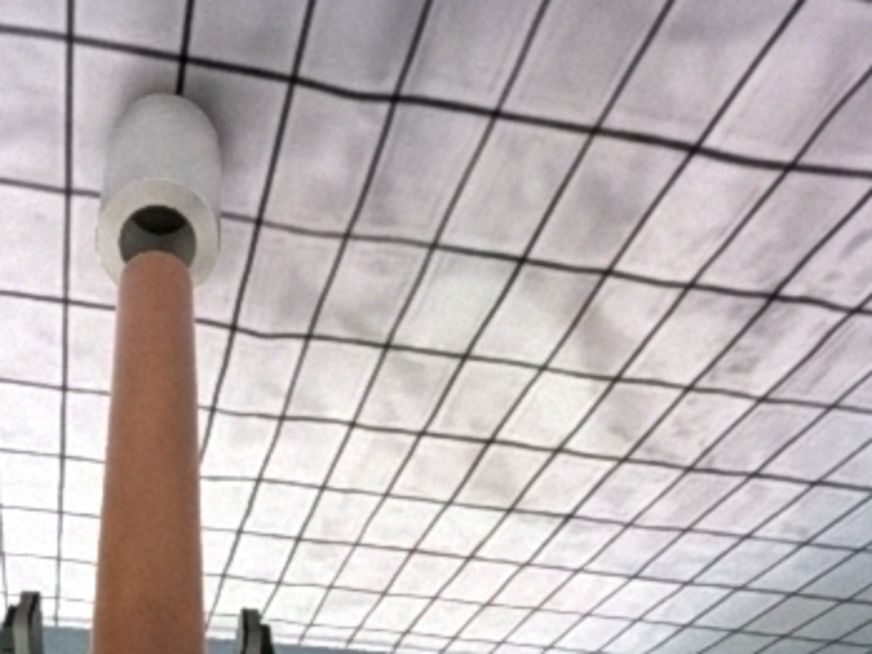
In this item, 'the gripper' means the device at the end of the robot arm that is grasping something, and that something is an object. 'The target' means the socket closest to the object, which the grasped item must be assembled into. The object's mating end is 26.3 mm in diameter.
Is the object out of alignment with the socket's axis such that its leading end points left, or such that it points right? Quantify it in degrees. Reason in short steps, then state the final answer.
Leading end at [155, 287]
50 mm back along its center line: [152, 374]
If it were straight, that would be at [149, 390]
The difference has a component of 2.7 px right
At about 3.25 px/mm, that's 2.7 / 3.25 = 0.8 mm
Its rear end leans asin(0.8 / 50) = 1° that way, so its leading end points left
=> 1° left

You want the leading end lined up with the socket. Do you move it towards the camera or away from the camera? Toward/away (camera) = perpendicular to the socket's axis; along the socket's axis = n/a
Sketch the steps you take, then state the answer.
Leading end at [155, 287], socket at [157, 245]
Gap along the axis ≈ 17.1 mm
Pushed straight in, it lands at [157, 256]
Its miss has a component of 11.1 px away from the camera
Scale that way ≈ 2.83 px/mm
Offset = 11.1 / 2.83 = 3.9 mm
=> Towards

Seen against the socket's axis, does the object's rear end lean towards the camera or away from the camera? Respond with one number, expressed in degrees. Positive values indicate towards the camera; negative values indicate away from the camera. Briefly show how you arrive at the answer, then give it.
If it were straight, the object would be seen about 34° from end-on
It's seen about 27° from end-on
Its rear end leans 34 - 27 = 7° towards the camera, so its leading end points away from the camera
=> 7

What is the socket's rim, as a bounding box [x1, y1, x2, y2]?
[118, 204, 196, 282]

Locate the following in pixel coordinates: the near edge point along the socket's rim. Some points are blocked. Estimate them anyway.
[160, 204]

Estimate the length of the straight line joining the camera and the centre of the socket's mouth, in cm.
29.8 cm
